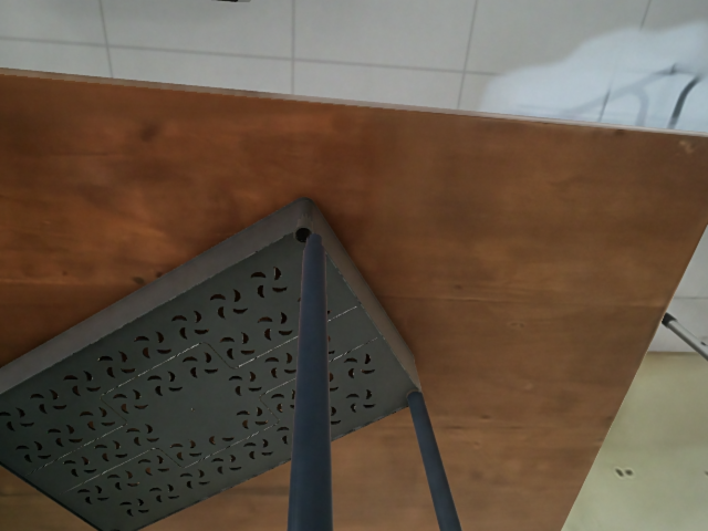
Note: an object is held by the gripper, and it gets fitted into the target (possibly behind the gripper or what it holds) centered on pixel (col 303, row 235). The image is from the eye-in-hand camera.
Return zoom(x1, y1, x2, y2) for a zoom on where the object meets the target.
zoom(260, 180, 380, 300)
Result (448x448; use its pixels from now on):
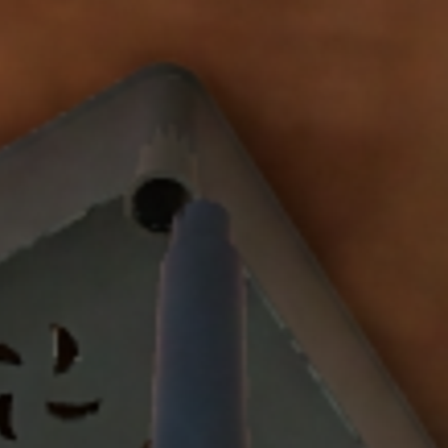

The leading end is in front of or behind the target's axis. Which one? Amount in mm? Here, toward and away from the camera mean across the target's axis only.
In front, 4.3 mm

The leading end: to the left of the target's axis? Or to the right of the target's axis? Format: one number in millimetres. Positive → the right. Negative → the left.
+8.3

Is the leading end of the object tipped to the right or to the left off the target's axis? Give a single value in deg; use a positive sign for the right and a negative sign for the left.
+0.9
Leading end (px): [203, 228]
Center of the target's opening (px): [162, 205]
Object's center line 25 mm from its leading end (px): [202, 289]
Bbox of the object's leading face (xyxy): [171, 200, 234, 256]
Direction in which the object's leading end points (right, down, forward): [-0.07, -0.50, 0.86]
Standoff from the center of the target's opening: 19.4 mm
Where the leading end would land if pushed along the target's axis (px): [202, 187]
